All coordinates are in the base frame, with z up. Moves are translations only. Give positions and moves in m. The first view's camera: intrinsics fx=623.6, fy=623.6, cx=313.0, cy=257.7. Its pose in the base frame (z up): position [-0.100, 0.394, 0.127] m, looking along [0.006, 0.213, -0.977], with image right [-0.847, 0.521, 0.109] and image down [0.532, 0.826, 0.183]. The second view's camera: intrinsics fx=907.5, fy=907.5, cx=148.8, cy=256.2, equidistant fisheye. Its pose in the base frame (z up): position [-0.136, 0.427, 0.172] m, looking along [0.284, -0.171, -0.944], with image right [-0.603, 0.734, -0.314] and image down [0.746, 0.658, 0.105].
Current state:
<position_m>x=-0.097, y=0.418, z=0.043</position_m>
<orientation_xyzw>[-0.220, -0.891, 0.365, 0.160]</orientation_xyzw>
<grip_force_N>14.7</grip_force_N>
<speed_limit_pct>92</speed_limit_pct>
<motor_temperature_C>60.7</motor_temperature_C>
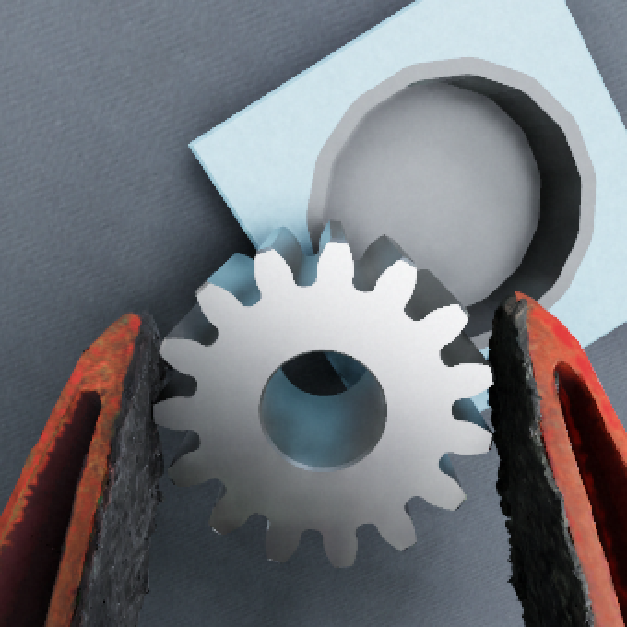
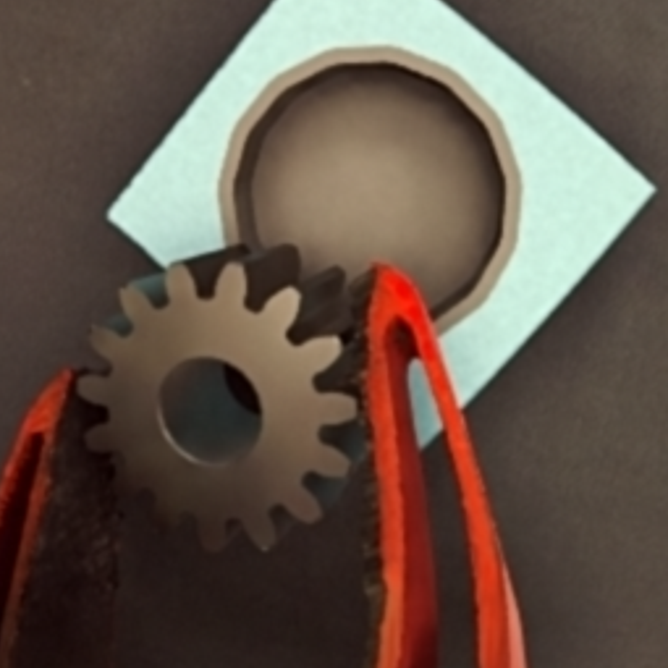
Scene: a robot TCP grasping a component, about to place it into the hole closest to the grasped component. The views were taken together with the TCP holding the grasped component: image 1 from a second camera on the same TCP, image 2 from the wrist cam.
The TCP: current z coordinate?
0.043 m
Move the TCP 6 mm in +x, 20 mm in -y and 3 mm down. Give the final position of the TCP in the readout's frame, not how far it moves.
x=-0.091, y=0.398, z=0.040
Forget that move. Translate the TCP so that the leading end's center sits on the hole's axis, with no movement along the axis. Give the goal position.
x=-0.128, y=0.412, z=0.043
